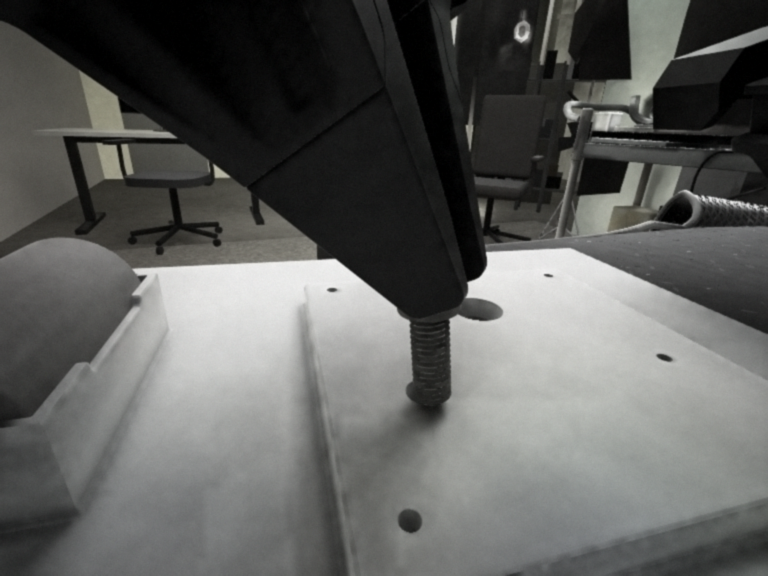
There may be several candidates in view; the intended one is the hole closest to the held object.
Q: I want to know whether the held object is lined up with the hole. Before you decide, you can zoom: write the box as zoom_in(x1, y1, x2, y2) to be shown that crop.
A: zoom_in(330, 290, 520, 480)
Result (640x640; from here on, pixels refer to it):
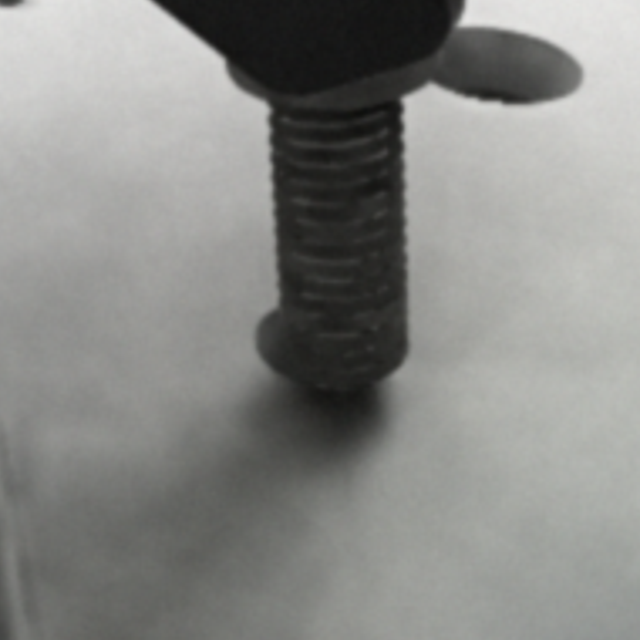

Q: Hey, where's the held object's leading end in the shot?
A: (345, 354)

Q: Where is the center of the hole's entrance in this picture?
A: (321, 341)

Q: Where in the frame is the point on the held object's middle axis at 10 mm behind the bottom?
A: (339, 218)

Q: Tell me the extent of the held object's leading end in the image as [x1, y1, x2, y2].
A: [281, 317, 409, 394]

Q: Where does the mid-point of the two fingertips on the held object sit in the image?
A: (407, 13)

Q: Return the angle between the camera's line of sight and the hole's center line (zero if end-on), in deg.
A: 52.5

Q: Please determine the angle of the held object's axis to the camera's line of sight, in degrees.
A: 54.3

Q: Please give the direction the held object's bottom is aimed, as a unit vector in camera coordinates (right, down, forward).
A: [0.08, 0.94, 0.34]

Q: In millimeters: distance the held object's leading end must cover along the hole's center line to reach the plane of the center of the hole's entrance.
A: 2.0 mm

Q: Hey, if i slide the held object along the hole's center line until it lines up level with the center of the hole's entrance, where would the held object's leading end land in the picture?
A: (342, 378)

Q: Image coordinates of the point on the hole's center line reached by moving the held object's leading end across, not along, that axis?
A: (323, 317)

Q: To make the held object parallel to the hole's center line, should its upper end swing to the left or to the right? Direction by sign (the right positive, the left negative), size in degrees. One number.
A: 7.0

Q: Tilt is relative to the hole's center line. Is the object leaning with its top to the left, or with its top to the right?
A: Top to the left

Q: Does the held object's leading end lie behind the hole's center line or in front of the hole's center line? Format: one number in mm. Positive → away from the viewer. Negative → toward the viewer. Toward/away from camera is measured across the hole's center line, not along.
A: -3.5

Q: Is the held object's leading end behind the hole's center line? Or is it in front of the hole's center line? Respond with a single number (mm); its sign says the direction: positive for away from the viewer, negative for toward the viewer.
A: -3.5

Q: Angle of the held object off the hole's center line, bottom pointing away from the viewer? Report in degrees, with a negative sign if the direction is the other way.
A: -2.0
